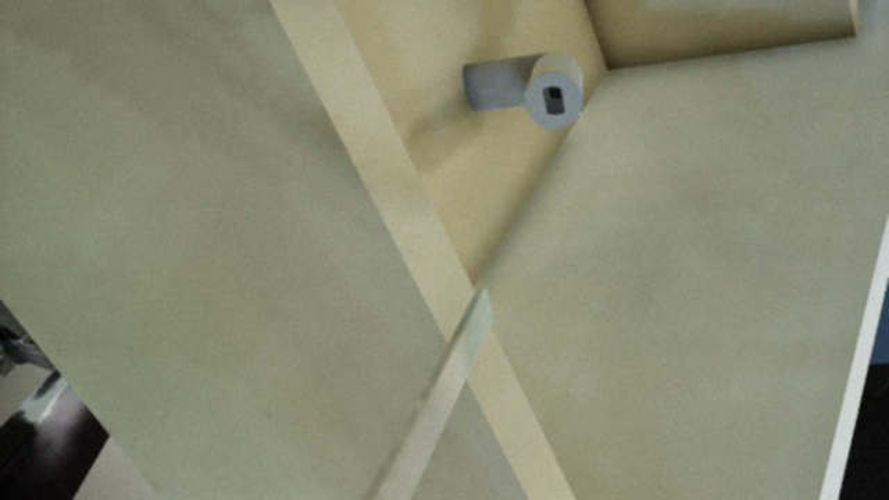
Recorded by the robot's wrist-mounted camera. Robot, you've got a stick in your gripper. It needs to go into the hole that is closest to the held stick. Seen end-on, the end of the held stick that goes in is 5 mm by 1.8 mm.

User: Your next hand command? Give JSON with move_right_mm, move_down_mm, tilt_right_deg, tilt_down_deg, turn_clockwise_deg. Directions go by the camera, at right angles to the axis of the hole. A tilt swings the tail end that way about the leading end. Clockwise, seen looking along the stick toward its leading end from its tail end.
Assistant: {"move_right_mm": 4.6, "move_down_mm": 3.1, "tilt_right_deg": 5, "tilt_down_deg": 3, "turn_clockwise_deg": 1}
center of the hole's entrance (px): (553, 100)
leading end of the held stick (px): (485, 302)
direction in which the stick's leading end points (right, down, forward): [0.22, -0.27, 0.94]
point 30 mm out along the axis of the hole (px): (550, 122)
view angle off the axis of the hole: 11°
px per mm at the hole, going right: 3.5
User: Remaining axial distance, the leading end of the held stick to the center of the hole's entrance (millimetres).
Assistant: Hard to tell when looking along the axis: about 146 to 176 mm. A look from the side would help.
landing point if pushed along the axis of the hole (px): (537, 89)
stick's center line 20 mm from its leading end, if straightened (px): (469, 366)
